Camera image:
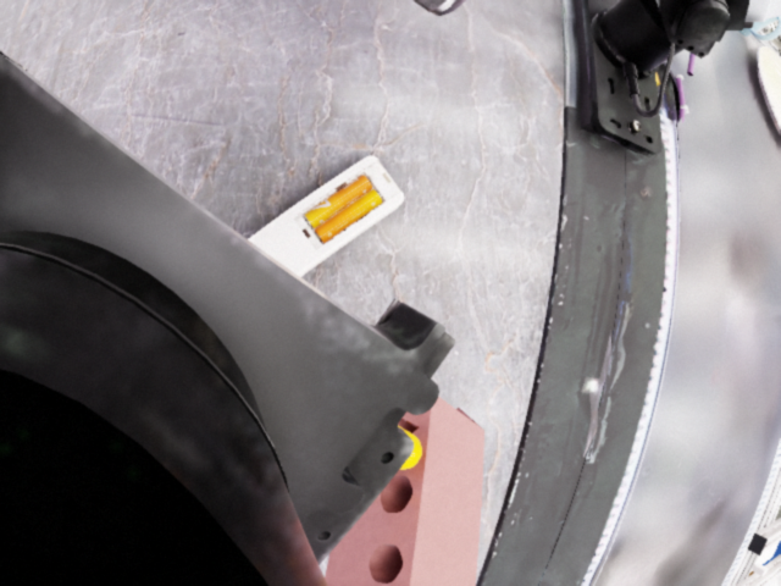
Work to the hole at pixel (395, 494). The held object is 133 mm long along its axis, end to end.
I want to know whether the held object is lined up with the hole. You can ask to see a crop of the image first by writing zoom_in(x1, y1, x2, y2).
zoom_in(330, 360, 510, 540)
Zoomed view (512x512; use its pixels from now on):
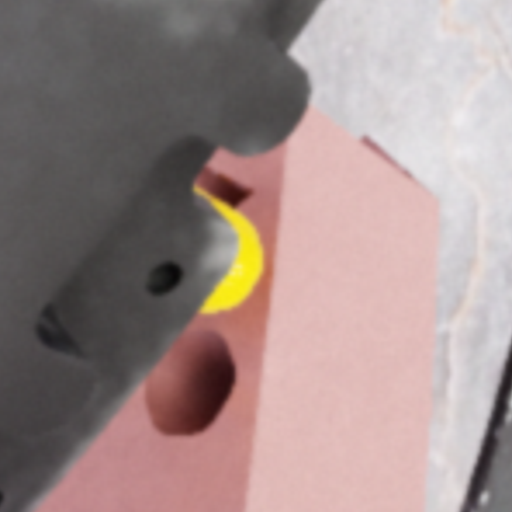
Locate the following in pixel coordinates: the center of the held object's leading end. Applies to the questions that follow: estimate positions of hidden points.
(244, 278)
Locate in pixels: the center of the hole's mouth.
(188, 382)
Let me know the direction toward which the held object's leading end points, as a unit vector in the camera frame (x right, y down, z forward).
[0.76, 0.59, 0.29]
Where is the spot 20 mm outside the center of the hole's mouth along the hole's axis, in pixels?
(99, 345)
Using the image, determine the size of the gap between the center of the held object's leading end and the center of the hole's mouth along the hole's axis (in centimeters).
0.16
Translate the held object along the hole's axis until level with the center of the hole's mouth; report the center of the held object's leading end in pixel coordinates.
(250, 281)
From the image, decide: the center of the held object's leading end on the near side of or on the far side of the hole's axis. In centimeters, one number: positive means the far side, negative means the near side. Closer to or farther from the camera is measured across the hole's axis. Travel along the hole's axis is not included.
-0.23
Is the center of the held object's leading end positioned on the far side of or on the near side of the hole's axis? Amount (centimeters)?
0.23 cm to the near side
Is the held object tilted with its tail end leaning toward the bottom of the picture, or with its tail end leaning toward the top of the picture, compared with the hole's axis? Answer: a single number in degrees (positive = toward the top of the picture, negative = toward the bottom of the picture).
+2
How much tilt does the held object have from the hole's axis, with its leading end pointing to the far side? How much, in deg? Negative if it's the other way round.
-13
